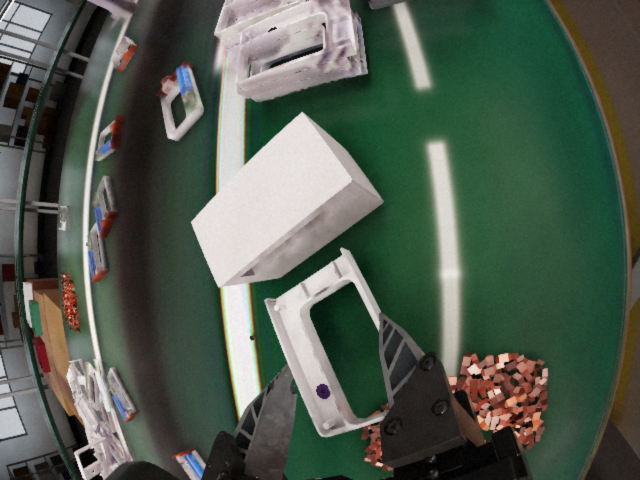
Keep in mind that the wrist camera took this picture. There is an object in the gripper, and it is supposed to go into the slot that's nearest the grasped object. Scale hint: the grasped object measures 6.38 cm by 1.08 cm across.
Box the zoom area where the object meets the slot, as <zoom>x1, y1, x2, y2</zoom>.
<zoom>160, 90, 500, 430</zoom>
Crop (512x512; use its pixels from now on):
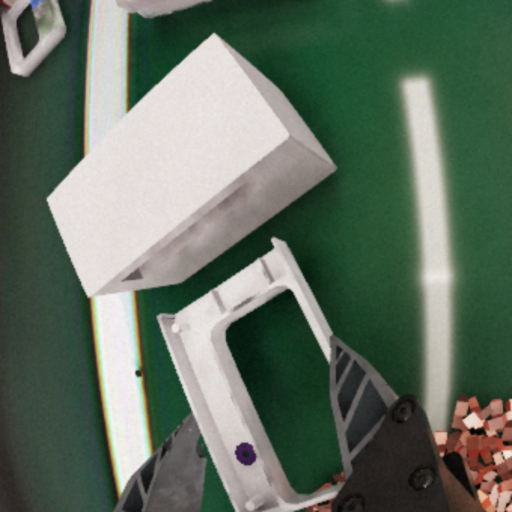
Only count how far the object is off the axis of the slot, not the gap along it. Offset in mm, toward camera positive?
-13.1 mm
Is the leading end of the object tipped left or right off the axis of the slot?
right
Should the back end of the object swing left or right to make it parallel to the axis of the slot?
right
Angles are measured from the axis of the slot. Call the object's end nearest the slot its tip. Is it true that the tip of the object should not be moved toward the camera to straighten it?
No
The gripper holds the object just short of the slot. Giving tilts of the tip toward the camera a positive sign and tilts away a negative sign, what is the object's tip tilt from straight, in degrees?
-11.1°
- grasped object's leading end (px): (218, 281)
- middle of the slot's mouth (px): (188, 236)
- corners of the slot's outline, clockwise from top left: (120, 281), (246, 182), (263, 186), (143, 278)
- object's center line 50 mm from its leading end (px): (267, 393)
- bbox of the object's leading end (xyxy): [156, 237, 285, 317]
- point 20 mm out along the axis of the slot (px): (212, 280)
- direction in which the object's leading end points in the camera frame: [-0.39, -0.81, 0.45]
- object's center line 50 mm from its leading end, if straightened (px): (279, 387)
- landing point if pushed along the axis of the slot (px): (196, 242)
